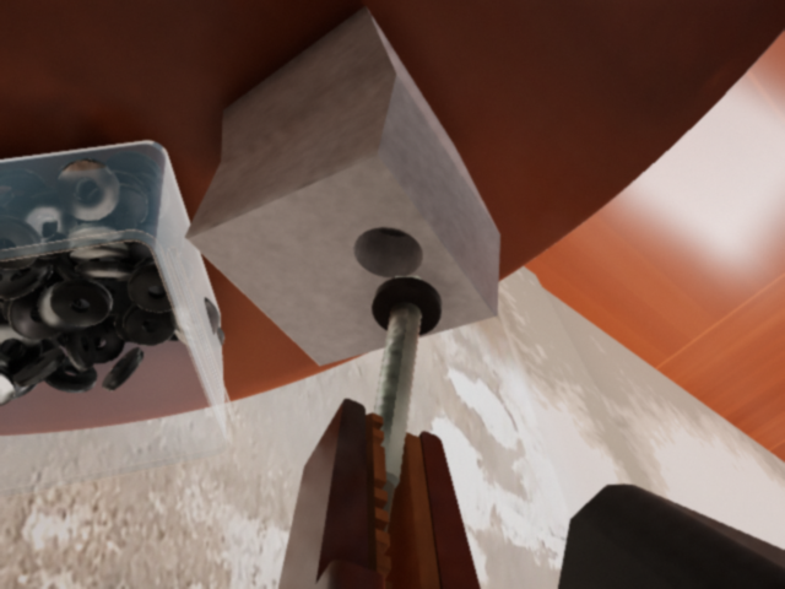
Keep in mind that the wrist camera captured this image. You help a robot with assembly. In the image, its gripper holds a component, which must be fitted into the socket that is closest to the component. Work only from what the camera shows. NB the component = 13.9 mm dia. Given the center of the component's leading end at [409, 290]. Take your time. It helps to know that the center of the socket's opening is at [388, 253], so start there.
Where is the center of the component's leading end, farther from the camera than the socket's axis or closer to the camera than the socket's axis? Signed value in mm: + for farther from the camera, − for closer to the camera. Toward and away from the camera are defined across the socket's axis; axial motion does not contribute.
-2
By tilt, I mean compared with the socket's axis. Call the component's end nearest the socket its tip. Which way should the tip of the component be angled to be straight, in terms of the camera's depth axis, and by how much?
Toward the camera, 6°
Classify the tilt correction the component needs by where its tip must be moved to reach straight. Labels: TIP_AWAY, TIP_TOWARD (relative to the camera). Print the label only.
TIP_TOWARD
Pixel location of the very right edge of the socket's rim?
[422, 259]
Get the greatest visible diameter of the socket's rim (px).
70
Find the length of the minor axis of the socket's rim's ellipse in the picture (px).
50
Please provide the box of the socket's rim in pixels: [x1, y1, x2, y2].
[353, 227, 422, 277]
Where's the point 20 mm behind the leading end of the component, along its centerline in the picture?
[398, 362]
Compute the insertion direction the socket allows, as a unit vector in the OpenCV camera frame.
[0.13, -0.74, 0.66]
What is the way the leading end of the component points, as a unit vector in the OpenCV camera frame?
[0.12, -0.67, 0.73]
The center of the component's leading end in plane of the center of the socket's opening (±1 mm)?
no
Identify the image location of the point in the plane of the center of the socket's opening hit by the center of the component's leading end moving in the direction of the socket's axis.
[415, 251]
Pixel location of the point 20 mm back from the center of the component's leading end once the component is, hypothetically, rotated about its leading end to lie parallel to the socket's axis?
[397, 369]
